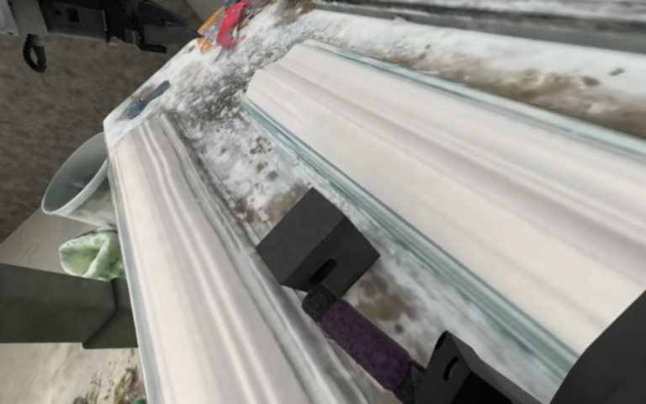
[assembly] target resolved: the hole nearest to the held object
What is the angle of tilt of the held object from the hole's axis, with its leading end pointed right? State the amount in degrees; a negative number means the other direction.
-10
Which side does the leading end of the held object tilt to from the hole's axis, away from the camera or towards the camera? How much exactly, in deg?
8° towards
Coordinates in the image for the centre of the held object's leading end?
[309, 293]
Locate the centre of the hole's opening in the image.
[323, 272]
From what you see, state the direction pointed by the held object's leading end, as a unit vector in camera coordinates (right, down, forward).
[-0.76, -0.49, 0.44]
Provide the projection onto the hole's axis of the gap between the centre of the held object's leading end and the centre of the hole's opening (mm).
4.7
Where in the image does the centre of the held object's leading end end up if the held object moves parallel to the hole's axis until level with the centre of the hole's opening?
[304, 287]
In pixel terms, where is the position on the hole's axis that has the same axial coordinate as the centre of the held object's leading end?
[328, 277]
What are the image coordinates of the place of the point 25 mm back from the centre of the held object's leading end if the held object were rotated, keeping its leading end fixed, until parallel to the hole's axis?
[336, 329]
